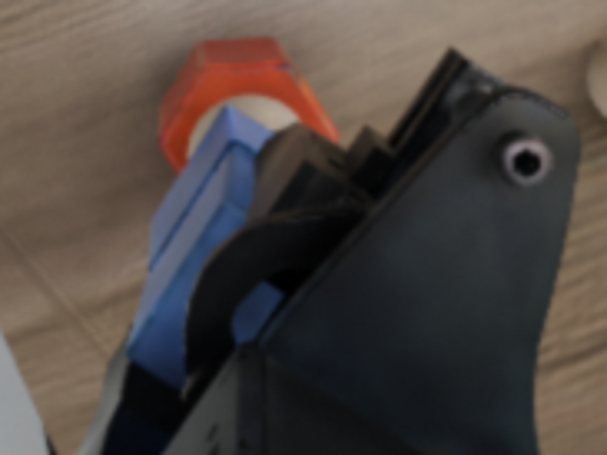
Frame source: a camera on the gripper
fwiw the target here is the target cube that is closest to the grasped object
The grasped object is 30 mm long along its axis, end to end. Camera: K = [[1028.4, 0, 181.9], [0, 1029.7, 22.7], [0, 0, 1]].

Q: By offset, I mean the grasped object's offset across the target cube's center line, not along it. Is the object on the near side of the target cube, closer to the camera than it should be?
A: No

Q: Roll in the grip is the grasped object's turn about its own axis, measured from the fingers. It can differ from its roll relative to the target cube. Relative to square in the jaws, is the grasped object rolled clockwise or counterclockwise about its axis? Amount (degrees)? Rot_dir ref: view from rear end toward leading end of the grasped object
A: Counterclockwise, 1°

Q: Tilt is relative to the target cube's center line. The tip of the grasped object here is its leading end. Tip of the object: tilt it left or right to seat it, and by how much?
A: Left by 4°
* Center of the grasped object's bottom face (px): (256, 260)
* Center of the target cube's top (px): (255, 245)
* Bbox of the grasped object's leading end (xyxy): [142, 147, 372, 370]
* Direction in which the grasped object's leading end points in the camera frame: [0.07, -0.12, 0.99]
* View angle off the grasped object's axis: 20°
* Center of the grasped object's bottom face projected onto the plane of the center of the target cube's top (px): (254, 253)
